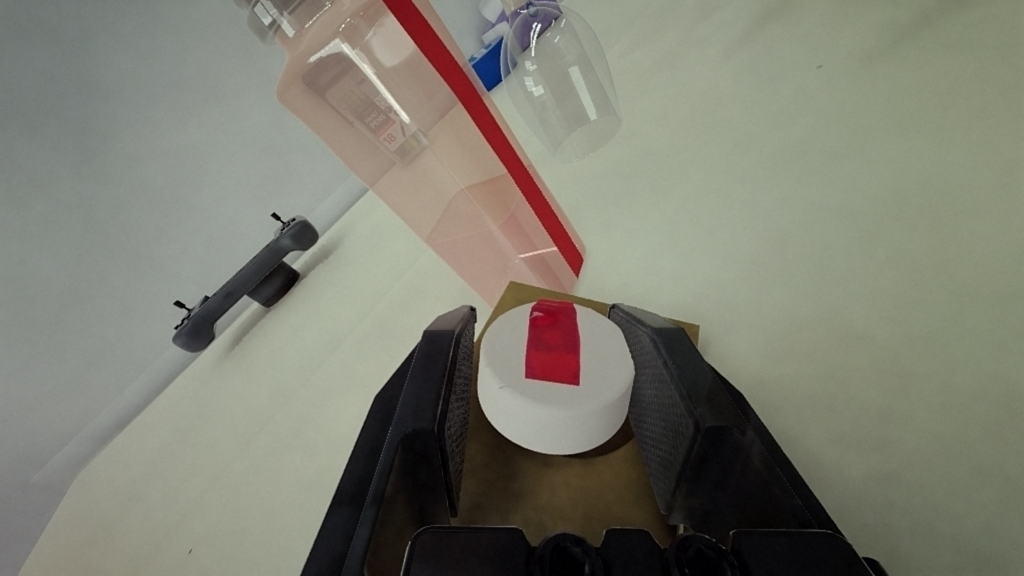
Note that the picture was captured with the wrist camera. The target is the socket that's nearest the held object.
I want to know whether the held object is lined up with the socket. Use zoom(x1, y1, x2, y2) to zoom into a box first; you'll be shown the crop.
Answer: zoom(370, 266, 680, 576)
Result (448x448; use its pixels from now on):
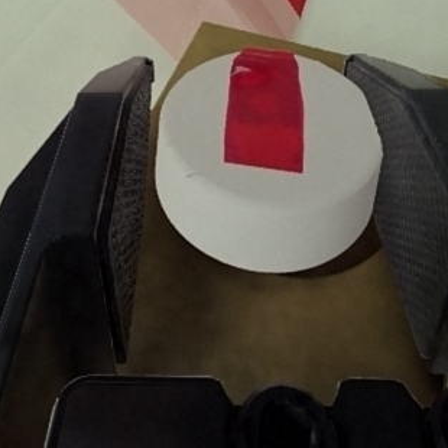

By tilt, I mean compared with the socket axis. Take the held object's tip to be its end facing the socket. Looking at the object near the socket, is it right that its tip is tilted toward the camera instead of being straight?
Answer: Yes

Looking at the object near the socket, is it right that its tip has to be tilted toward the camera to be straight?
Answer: No

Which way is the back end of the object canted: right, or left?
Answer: It's canted right.

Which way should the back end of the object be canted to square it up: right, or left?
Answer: It should be canted left.

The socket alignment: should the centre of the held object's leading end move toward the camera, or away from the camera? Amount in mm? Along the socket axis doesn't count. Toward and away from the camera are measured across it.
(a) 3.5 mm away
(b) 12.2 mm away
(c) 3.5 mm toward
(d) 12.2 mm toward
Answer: a

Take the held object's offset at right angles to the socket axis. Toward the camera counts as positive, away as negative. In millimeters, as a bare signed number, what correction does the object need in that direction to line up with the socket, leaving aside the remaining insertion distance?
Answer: -3.5
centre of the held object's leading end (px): (264, 170)
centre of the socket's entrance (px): (295, 167)
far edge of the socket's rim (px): (295, 83)
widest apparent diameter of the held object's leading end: 220 px
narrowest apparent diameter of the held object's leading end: 172 px
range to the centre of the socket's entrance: 10.9 cm
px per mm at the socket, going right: 5.2
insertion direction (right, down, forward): [0.09, 0.69, 0.72]
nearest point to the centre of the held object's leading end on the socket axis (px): (296, 155)
